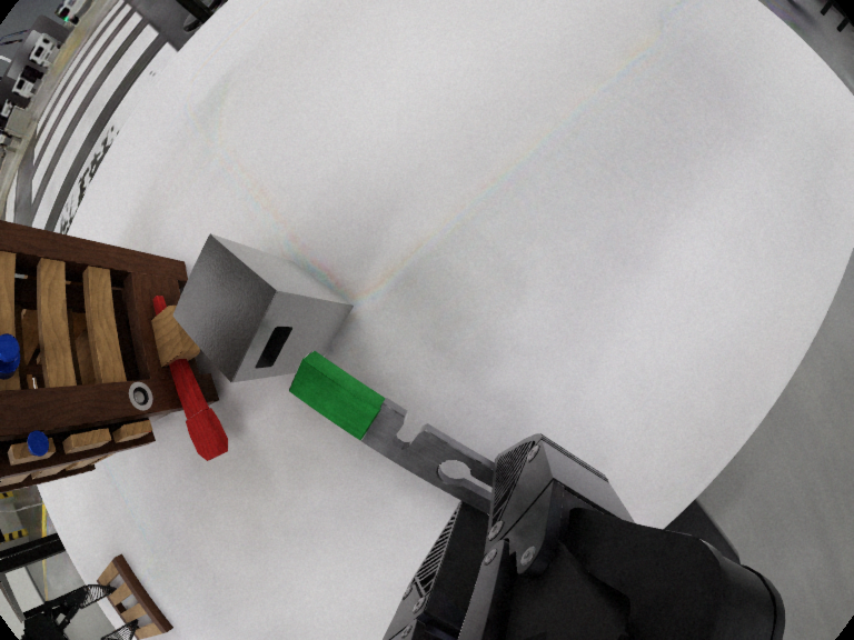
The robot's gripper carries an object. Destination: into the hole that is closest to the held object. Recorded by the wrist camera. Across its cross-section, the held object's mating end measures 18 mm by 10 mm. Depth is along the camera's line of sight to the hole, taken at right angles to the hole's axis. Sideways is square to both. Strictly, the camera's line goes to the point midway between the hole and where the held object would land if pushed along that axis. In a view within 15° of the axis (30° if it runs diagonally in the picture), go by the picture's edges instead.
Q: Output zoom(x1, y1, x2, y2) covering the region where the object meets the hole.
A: zoom(160, 300, 430, 570)
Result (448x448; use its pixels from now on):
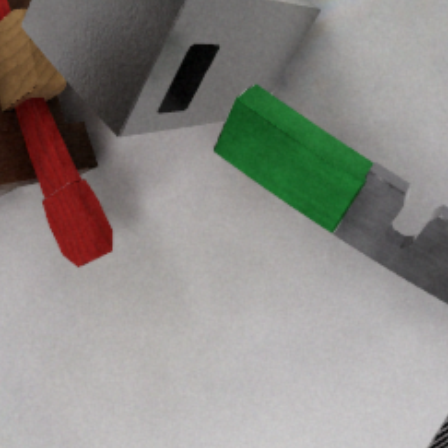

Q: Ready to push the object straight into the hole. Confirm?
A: Not yet. Tilt the object's back end 5 deg down in the image and 9 deg towards the camera, pivoting on its leading end. Roll it 15 deg clockwise, as seen from its back end. Then guide it straight in.
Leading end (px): (233, 117)
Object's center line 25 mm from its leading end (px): (319, 176)
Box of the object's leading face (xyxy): [210, 81, 255, 152]
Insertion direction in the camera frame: [-0.81, -0.55, 0.21]
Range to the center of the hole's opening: 15.2 cm
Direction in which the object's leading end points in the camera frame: [-0.84, -0.54, 0.04]
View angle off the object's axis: 76 deg
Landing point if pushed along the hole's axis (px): (188, 77)
